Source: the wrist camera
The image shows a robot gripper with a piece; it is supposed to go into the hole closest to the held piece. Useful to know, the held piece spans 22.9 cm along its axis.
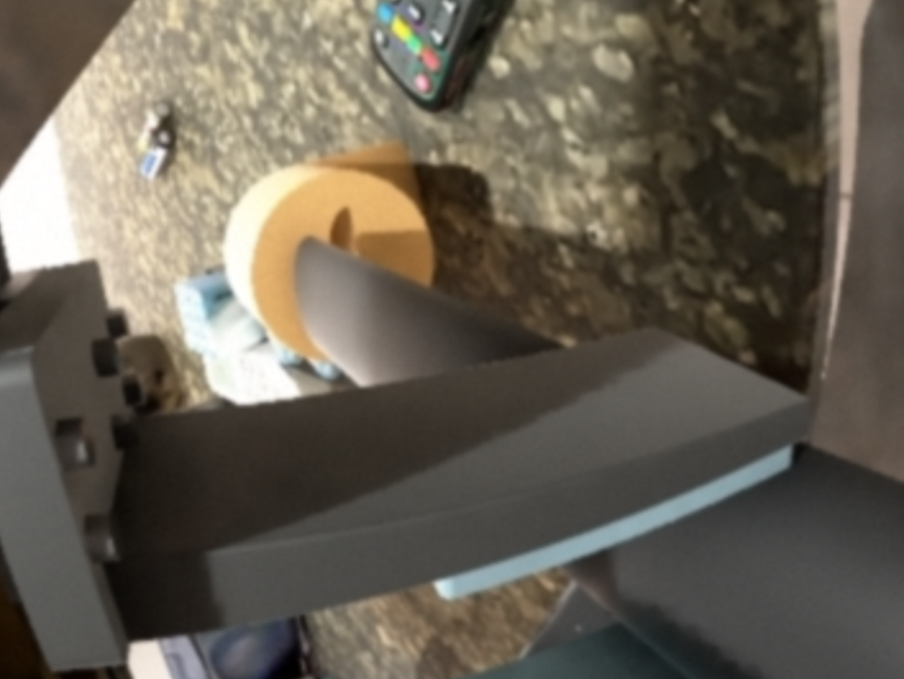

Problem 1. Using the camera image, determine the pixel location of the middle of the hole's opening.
(345, 268)
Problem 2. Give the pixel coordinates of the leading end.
(308, 297)
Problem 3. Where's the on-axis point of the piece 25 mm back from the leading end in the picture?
(332, 315)
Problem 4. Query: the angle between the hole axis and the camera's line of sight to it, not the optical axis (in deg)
22°
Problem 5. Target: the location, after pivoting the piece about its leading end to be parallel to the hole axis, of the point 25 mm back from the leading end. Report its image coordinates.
(333, 315)
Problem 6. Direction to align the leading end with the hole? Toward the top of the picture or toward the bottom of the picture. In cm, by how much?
Up, 0.7 cm
